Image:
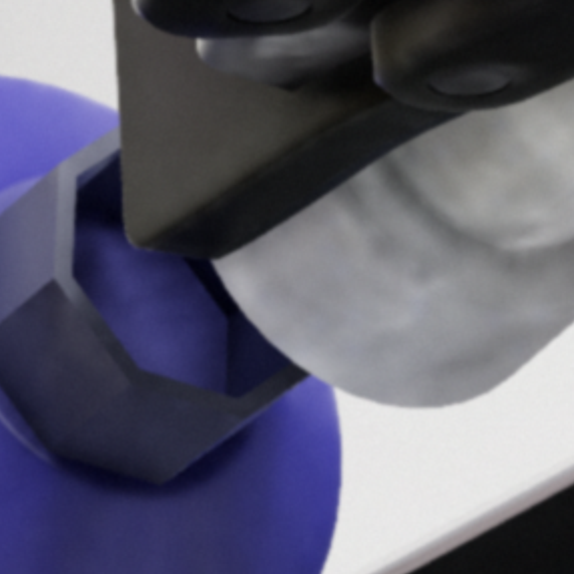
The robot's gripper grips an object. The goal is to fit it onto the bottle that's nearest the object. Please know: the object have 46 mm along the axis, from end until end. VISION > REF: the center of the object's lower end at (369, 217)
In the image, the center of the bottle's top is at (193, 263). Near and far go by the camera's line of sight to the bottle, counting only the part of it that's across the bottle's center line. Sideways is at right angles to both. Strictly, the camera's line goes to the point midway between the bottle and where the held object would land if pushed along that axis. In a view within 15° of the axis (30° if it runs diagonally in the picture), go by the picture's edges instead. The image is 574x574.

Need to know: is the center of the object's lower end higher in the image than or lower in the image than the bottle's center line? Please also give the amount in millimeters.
lower, 5.2 mm

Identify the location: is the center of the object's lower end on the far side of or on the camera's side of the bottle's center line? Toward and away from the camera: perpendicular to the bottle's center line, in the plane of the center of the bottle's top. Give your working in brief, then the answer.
Leading end at (369, 217), bottle at (193, 263)
Gap along the axis ≈ 14.7 mm
Pushed straight on, it lands at (260, 305)
Its miss has a component of 25.5 px away from the camera
Scale that way ≈ 10.9 px/mm
Offset = 25.5 / 10.9 = 2.3 mm
=> far side

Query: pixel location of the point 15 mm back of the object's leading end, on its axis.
(484, 123)

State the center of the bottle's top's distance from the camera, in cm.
51.6 cm

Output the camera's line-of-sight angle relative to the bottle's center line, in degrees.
41°

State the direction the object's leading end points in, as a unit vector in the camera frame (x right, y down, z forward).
[-0.51, 0.41, 0.76]

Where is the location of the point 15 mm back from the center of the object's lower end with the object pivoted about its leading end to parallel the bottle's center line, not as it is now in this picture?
(486, 123)
